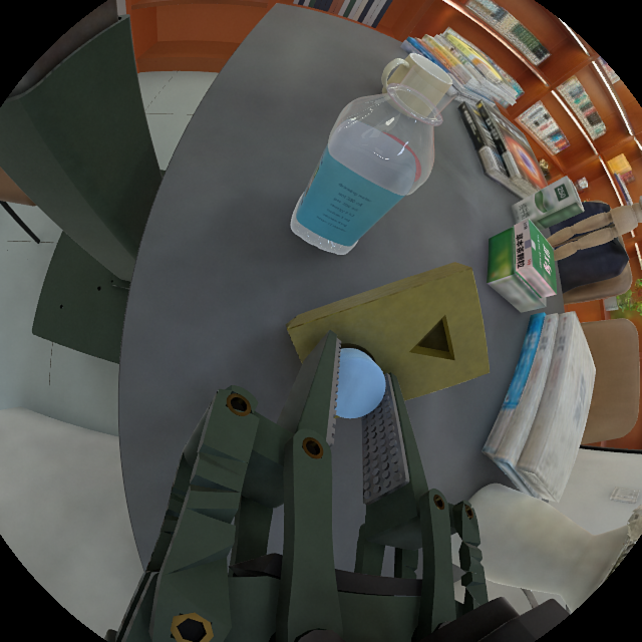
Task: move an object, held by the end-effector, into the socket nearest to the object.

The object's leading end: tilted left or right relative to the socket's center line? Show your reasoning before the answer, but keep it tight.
Leading end at (346, 376)
10 mm back along its center line: (350, 383)
If it were straight, that would be at (345, 387)
The difference has a component of 4.9 px right
At about 2.04 px/mm, that's 4.9 / 2.04 = 2.4 mm
Its tail end leans asin(2.4 / 10) = 14° that way, so its leading end points left
Answer: left

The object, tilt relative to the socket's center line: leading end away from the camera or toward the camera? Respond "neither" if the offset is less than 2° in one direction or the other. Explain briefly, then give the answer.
Leading end at (346, 376)
10 mm back along its center line: (350, 383)
If it were straight, that would be at (345, 387)
The difference has a component of 3.6 px toward the camera
At about 1.72 px/mm, that's 3.6 / 1.72 = 2.1 mm
Its tail end leans asin(2.1 / 10) = 12° that way, so its leading end points away from the camera
Answer: away

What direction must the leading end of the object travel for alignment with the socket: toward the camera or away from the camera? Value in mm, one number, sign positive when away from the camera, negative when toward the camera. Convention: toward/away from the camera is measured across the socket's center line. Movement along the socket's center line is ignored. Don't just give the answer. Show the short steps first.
Leading end at (346, 376), socket at (347, 370)
Gap along the axis ≈ 7.4 mm
Pushed straight in, it lands at (347, 370)
Its miss has a component of 0.0 px away from the camera
Scale that way ≈ 1.59 px/mm
Offset = 0.0 / 1.59 = 0.0 mm
Answer: 0.0
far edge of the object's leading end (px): (344, 404)
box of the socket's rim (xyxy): [318, 343, 377, 394]
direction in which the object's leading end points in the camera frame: [-0.11, -0.12, 0.99]
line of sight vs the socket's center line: 29°
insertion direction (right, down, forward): [0.15, -0.31, 0.94]
